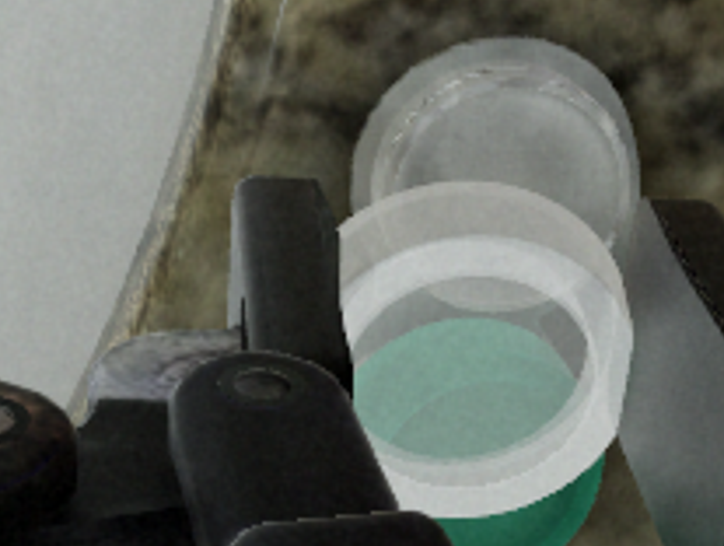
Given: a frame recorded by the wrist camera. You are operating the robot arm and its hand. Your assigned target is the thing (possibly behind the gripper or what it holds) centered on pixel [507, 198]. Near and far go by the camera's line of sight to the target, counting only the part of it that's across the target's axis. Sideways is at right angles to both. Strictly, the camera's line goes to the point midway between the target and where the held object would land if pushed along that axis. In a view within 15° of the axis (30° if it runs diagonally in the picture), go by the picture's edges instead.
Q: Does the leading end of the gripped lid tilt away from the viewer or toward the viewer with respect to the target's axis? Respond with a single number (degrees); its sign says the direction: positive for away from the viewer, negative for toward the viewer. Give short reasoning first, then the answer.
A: Leading end at x=454, y=332
10 mm back along its center line: x=469, y=391
If it were straight, that would be at x=480, y=382
The difference has a component of 3.0 px away from the viewer
At about 9.9 px/mm, that's 3.0 / 9.9 = 0.3 mm
Its back end leans asin(0.3 / 10) = 2° that way, so its leading end points toward the viewer
=> -2
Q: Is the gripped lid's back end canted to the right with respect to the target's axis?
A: No
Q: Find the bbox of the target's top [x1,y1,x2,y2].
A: [382, 77, 631, 313]
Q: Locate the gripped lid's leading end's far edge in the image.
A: x=531, y=454
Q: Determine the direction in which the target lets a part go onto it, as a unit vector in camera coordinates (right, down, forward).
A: [-0.08, -0.38, 0.92]
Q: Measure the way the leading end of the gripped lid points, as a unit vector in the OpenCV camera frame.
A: [0.01, -0.46, 0.89]
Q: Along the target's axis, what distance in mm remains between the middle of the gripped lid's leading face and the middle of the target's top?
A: 28.7 mm
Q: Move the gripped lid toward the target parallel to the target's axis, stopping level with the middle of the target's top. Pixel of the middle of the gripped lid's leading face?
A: x=391, y=214
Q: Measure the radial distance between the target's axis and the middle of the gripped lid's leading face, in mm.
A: 12.5 mm
